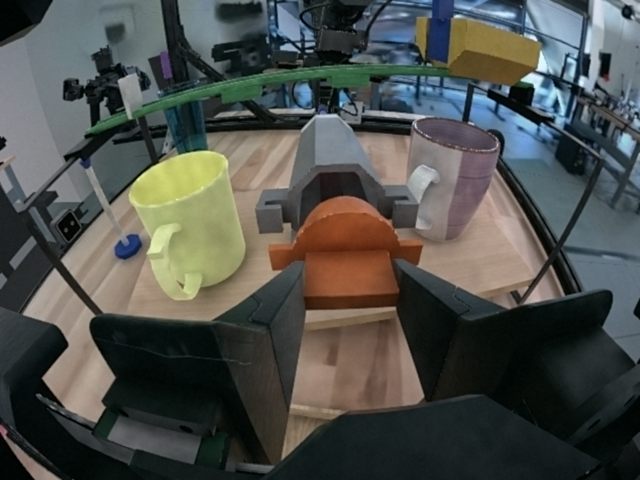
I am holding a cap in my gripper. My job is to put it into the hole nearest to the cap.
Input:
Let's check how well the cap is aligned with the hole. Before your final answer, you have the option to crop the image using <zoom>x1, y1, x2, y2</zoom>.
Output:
<zoom>240, 160, 450, 370</zoom>
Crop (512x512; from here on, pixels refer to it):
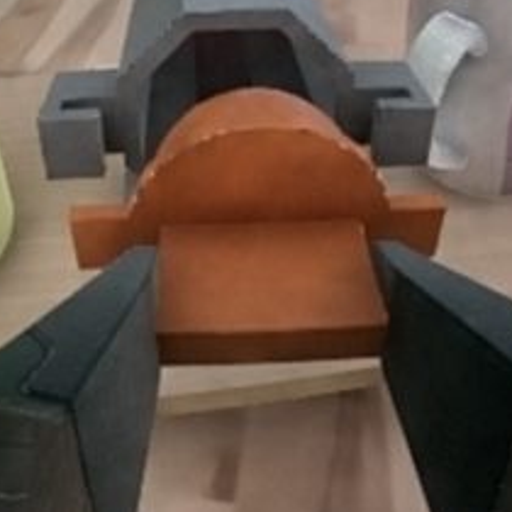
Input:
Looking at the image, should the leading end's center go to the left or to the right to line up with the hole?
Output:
left
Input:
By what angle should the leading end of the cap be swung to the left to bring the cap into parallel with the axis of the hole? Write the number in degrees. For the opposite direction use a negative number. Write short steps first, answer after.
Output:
Leading end at (252, 167)
30 mm back along its center line: (264, 273)
If it were straight, that would be at (267, 266)
The difference has a component of 3.4 px to the left
At about 6.17 px/mm, that's 3.4 / 6.17 = 0.6 mm
Its rear end leans asin(0.6 / 30) = 1° that way, so its leading end points to the right
So: 1
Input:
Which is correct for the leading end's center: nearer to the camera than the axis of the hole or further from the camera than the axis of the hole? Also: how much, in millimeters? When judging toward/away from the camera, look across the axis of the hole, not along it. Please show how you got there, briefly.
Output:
Leading end at (252, 167), hole at (237, 121)
Gap along the axis ≈ 9.5 mm
Pushed straight in, it lands at (248, 143)
Its miss has a component of 24.0 px further from the camera
Scale that way ≈ 4.22 px/mm
Offset = 24.0 / 4.22 = 5.7 mm
So: further, 5.7 mm
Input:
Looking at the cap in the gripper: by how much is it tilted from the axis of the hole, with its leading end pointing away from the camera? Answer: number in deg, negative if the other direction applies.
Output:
-3
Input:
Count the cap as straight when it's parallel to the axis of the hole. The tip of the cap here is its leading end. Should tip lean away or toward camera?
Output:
away
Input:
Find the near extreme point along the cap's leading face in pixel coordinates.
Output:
(240, 86)
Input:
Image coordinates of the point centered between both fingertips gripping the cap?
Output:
(265, 279)
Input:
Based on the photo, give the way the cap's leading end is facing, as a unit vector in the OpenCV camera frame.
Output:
[0.00, -0.60, 0.80]
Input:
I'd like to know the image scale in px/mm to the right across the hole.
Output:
4.9
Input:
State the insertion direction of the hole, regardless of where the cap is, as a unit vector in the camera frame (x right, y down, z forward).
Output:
[-0.01, -0.56, 0.83]
